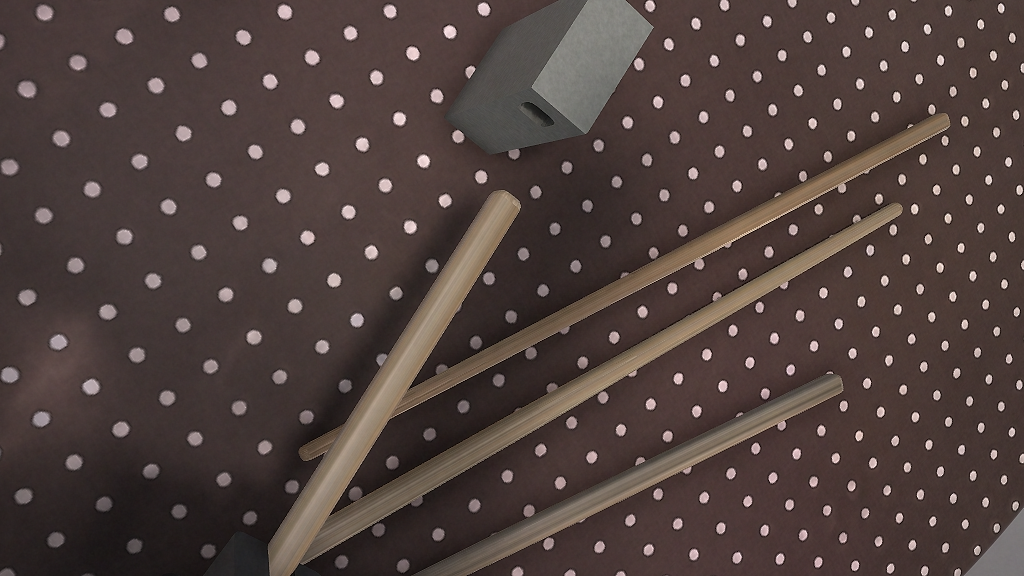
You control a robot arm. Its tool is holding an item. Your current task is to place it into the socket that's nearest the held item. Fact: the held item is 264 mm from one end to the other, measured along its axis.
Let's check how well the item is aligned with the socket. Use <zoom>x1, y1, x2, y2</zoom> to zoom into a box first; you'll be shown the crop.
<zoom>380, 50, 660, 330</zoom>
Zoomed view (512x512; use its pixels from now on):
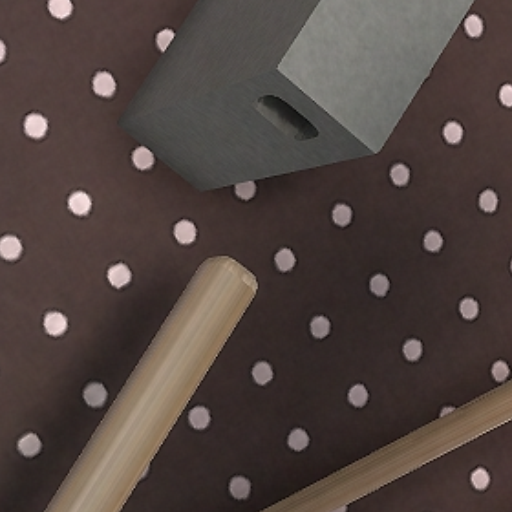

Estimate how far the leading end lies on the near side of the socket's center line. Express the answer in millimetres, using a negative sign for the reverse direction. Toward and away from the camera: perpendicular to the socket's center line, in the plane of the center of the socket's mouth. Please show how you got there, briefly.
Leading end at (236, 266), socket at (285, 118)
Gap along the axis ≈ 21.8 mm
Pushed straight in, it lands at (330, 118)
Its miss has a component of 25.0 px to the near side
Scale that way ≈ 3.08 px/mm
Offset = 25.0 / 3.08 = 8.1 mm
Answer: 8.1

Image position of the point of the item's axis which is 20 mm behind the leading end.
(146, 408)

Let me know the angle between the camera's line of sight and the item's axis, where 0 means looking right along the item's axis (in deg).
74 degrees

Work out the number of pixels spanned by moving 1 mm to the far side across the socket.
3.0

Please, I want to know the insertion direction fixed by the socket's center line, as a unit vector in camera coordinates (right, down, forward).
[0.52, -0.83, 0.20]

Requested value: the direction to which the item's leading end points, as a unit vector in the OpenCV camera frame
[0.51, -0.84, 0.20]
